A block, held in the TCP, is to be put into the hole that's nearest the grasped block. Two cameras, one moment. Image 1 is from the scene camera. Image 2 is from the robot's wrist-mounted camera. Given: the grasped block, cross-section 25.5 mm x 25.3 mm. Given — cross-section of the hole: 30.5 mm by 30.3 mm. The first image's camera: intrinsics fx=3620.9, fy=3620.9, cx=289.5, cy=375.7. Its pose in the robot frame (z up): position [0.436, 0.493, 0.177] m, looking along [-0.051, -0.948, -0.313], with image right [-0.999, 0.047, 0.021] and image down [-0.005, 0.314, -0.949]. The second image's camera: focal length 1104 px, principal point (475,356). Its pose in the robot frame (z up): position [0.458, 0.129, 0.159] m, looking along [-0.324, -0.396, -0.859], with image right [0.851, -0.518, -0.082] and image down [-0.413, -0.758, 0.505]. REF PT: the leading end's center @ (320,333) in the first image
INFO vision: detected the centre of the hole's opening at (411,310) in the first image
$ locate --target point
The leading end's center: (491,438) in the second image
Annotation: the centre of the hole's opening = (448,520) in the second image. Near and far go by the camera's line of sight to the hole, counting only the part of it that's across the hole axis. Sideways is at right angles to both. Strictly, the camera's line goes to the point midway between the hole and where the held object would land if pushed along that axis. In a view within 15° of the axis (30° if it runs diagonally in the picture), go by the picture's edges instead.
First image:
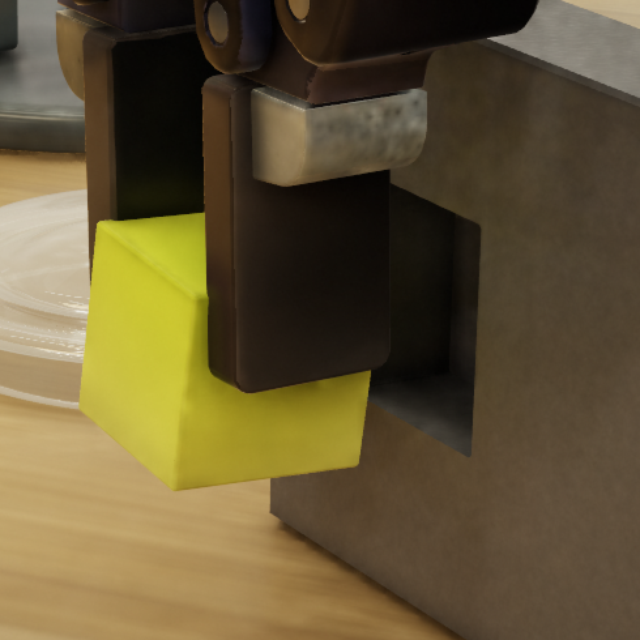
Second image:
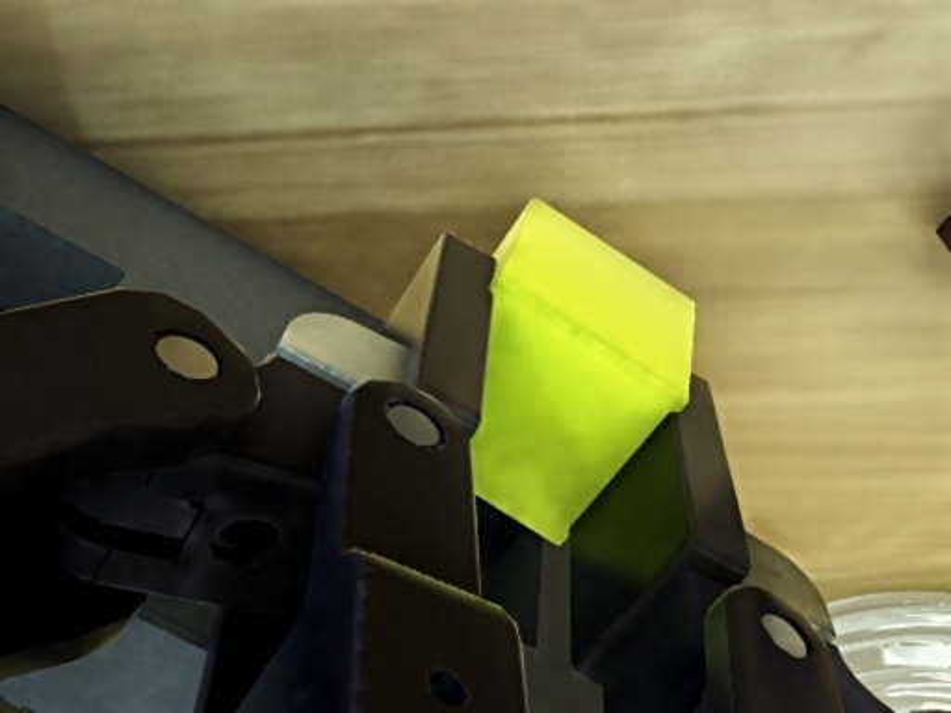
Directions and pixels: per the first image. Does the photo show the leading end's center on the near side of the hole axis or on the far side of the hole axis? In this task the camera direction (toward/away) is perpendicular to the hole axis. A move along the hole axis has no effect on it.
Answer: Near side
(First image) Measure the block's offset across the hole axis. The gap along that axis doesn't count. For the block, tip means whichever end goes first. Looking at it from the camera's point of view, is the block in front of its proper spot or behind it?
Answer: front
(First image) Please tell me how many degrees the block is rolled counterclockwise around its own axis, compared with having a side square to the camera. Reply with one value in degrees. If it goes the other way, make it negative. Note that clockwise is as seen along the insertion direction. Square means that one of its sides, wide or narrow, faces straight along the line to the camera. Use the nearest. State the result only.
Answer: -26
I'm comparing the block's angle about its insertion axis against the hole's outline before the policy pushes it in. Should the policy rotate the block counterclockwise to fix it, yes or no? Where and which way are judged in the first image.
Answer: Yes.
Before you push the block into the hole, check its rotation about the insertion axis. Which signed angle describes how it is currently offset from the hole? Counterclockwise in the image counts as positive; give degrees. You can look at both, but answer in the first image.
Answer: -6°
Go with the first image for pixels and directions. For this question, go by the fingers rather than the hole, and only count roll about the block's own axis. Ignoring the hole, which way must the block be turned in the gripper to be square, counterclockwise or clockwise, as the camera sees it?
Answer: It must be turned counterclockwise in the gripper.
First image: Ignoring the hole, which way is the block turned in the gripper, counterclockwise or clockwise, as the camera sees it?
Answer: It's turned clockwise in the gripper.
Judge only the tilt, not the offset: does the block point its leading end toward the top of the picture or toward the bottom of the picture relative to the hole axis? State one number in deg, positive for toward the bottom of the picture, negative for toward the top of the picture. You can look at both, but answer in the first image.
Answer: 2
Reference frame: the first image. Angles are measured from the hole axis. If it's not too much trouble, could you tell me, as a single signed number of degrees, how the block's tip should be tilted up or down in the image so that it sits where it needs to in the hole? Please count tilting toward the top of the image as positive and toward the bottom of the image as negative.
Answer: +2°
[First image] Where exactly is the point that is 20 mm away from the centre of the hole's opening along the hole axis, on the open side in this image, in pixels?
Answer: (275,331)
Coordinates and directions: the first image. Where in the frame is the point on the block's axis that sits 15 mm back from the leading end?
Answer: (215,345)
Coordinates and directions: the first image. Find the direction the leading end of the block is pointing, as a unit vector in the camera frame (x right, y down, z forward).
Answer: [0.86, -0.10, 0.50]
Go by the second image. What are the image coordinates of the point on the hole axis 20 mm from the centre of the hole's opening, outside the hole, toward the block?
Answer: (527,420)
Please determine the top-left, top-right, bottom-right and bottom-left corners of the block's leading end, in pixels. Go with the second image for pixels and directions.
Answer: (433,341), (583,436), (559,549), (383,439)
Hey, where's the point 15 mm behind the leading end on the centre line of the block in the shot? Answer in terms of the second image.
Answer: (554,358)
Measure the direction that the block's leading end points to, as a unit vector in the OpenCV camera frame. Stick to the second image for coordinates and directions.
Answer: [-0.51, 0.70, 0.51]
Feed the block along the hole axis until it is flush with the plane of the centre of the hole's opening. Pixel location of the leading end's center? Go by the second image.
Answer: (435,511)
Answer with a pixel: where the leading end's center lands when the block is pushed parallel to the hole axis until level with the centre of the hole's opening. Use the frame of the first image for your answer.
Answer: (420,318)
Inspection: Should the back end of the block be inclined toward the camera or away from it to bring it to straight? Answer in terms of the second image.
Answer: The back end should be inclined 2° away from the camera.
